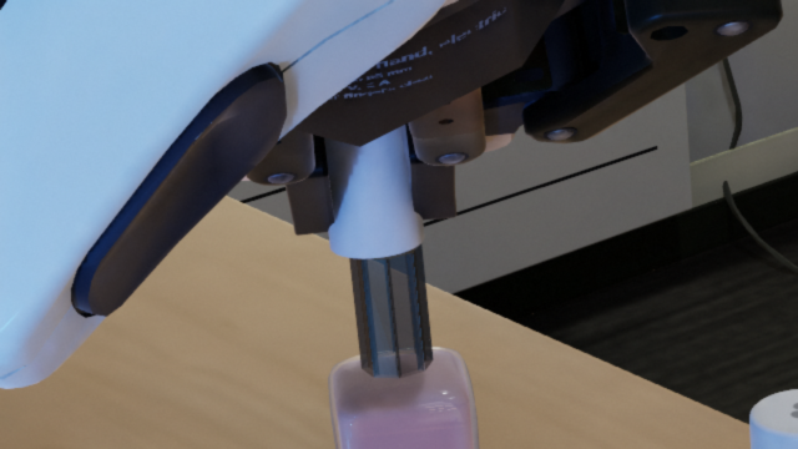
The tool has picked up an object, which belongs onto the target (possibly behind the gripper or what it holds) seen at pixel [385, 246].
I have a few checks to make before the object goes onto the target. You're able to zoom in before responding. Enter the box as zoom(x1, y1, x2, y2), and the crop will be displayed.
zoom(270, 110, 470, 310)
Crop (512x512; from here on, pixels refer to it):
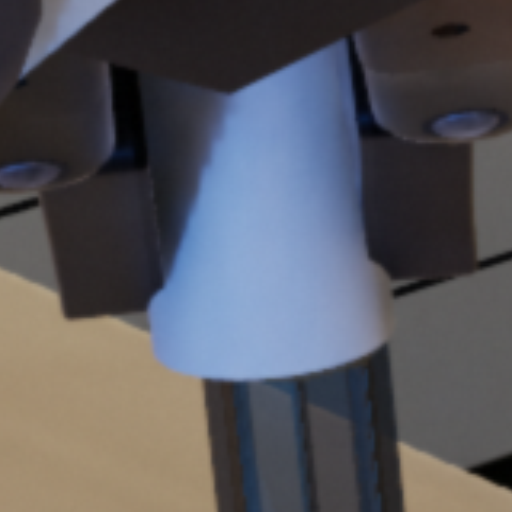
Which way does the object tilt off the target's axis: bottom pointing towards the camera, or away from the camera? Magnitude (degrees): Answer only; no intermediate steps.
Towards, 1.3 degrees
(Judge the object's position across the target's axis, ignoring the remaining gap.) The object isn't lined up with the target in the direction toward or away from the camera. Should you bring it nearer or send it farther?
Nearer
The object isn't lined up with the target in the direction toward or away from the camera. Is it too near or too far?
Too far
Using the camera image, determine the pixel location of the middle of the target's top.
(294, 349)
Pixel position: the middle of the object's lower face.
(274, 338)
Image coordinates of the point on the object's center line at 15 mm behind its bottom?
(251, 144)
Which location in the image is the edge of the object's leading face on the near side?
(278, 379)
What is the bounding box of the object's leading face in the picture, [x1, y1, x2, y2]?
[153, 298, 395, 381]
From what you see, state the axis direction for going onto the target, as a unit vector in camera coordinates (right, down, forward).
[0.10, 0.94, 0.34]
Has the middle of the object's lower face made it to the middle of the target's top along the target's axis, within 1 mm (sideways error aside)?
Yes
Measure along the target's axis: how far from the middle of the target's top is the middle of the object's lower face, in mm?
0.2 mm
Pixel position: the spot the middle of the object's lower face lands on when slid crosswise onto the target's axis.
(294, 347)
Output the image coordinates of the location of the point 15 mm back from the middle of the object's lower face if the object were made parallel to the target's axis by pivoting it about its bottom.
(253, 145)
